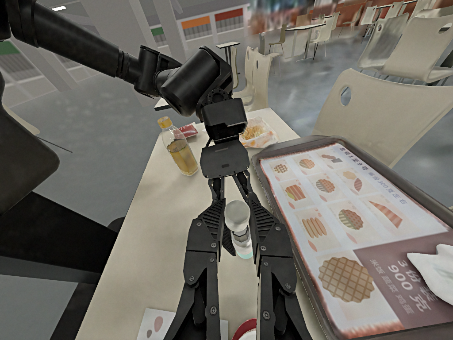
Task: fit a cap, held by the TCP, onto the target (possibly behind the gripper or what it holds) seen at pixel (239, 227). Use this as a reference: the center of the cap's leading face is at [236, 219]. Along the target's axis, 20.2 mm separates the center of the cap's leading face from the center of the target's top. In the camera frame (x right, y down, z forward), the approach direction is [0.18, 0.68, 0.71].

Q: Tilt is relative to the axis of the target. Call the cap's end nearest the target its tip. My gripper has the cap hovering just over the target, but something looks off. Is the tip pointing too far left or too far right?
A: Too far left.
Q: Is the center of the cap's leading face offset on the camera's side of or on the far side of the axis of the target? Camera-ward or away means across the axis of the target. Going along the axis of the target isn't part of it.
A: far side
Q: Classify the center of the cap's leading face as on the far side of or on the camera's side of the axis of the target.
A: far side
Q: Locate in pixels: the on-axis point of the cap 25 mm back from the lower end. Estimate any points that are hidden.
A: [237, 210]
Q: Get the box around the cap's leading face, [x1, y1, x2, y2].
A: [224, 208, 248, 231]
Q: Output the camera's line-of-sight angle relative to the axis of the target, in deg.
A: 22°
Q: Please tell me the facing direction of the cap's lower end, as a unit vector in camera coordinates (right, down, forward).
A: [0.02, 0.67, 0.74]
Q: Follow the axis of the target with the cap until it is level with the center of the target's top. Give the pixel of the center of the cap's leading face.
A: [238, 225]
